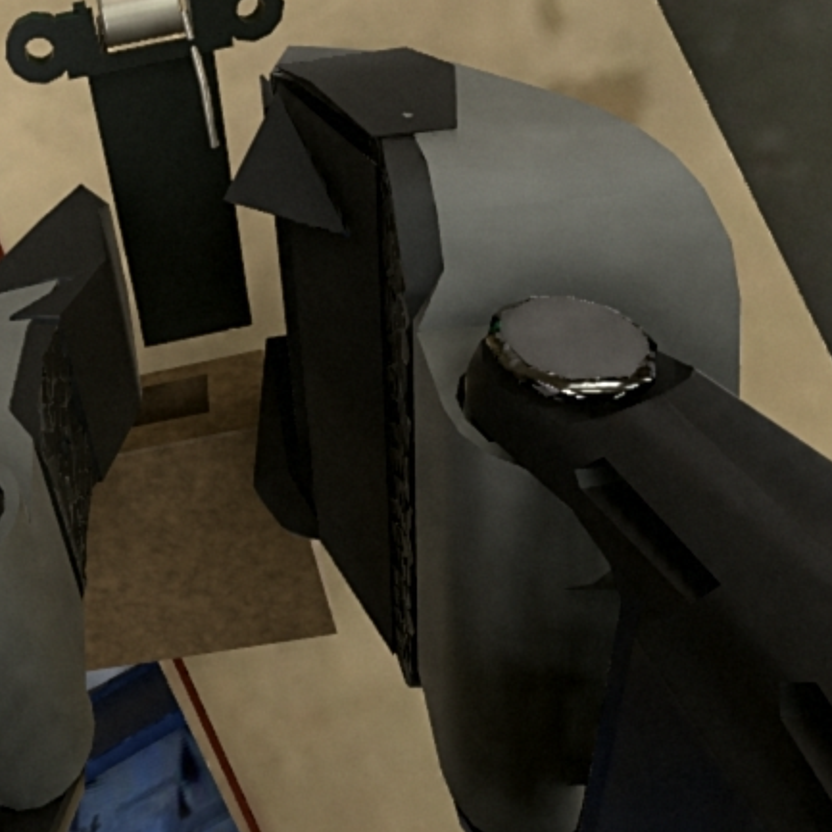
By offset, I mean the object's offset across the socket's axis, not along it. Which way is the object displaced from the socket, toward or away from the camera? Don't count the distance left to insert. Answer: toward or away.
toward
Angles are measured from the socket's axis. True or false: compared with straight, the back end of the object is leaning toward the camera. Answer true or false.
true
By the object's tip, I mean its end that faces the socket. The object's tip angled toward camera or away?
away
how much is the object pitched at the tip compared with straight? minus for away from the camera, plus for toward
-5°
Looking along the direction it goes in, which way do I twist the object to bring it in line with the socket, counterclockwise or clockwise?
Twist it 8° clockwise.
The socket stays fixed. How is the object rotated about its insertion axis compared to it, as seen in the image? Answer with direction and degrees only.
counterclockwise 8 degrees
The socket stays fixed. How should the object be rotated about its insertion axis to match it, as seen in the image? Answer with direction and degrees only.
clockwise 8 degrees
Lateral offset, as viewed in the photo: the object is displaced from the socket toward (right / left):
Right
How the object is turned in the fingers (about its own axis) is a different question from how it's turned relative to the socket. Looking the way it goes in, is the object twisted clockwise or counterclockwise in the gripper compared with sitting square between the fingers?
It's twisted counterclockwise in the gripper.
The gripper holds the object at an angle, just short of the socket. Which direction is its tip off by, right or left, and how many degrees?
Left, 6 degrees
